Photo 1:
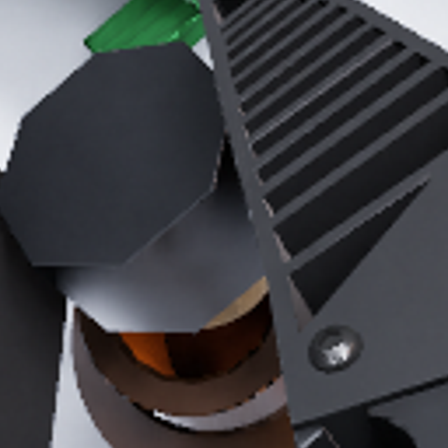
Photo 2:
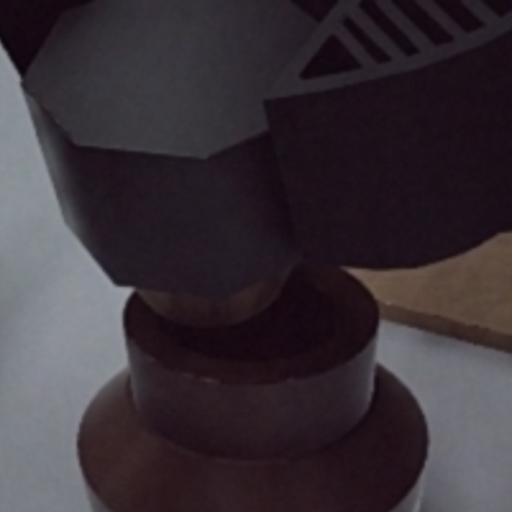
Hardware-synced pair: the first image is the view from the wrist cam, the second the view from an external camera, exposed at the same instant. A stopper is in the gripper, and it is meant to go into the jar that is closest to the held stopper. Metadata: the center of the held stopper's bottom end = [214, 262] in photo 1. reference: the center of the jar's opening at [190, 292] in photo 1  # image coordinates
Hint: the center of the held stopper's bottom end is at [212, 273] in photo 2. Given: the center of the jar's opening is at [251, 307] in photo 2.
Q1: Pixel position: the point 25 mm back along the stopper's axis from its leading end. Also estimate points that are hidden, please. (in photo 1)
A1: [124, 167]
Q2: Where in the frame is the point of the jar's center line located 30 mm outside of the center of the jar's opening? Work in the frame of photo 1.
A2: [116, 225]
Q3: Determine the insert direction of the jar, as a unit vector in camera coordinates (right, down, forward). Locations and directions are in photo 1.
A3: [0.36, 0.34, 0.87]
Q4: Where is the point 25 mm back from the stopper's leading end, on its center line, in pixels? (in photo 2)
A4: [187, 94]
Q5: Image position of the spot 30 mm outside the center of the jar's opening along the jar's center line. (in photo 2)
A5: [246, 61]
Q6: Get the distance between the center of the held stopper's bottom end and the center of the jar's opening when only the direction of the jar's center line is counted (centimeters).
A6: 0.41 cm
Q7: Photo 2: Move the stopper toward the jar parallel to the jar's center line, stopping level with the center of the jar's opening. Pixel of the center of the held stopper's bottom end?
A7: [214, 301]
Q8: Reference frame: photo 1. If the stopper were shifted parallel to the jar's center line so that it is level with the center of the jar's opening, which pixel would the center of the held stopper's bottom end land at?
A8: [222, 270]
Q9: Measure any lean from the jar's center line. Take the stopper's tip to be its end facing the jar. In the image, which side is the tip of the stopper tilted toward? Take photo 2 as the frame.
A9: Right
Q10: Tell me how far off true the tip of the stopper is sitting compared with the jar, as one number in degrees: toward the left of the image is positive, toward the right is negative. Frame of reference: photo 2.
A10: -3.0°
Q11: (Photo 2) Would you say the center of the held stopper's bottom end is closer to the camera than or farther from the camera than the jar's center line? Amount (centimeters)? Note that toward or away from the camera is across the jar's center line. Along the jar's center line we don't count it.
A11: farther, 0.18 cm
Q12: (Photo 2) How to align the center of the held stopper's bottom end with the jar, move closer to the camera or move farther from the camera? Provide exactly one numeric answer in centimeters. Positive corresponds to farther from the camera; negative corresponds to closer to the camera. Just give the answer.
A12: -0.18
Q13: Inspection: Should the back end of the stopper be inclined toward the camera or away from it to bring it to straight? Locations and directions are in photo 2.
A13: The back end should be inclined 15.2° away from the camera.
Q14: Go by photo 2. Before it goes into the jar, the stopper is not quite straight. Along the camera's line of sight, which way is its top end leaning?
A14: Toward the camera
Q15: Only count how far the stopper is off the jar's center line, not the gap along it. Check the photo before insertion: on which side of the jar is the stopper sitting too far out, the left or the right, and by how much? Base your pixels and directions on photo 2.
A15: The left, 5.0 mm
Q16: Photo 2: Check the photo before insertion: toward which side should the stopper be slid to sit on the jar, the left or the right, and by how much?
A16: The right, 5.0 mm
